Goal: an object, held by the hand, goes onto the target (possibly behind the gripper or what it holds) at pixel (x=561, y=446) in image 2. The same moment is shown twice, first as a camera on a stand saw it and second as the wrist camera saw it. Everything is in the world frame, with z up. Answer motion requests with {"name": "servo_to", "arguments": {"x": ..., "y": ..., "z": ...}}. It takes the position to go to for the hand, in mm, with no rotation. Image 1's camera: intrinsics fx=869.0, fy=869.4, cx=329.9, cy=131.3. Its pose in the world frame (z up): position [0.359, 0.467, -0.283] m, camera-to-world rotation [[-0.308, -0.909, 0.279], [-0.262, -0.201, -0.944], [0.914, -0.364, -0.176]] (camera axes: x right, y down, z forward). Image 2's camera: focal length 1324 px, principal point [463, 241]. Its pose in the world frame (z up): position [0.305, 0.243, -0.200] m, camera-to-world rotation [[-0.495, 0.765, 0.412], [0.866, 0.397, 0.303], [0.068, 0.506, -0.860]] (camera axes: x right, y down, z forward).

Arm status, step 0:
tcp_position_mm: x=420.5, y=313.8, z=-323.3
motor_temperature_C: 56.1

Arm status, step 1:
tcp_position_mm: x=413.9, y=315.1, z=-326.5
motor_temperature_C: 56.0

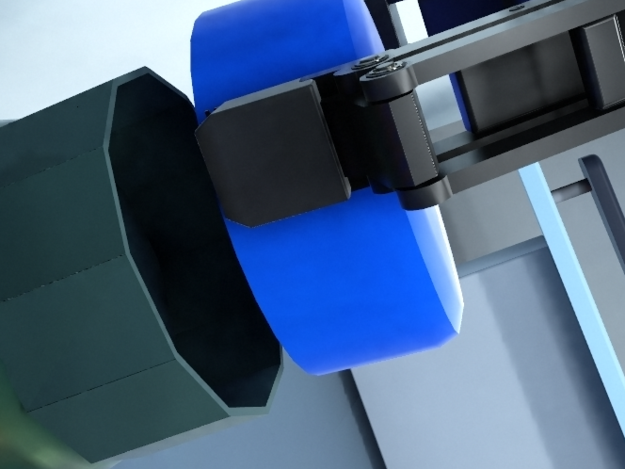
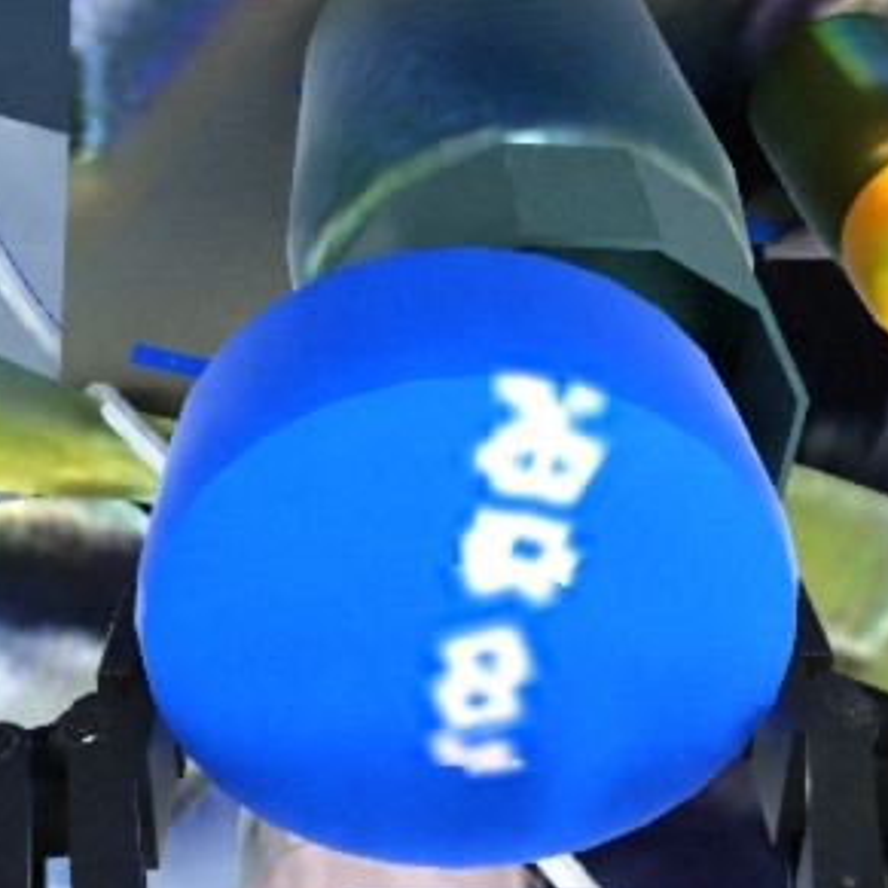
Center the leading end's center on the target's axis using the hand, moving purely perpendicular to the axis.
{"name": "servo_to", "arguments": {"x": 406.7, "y": 327.9, "z": -326.5}}
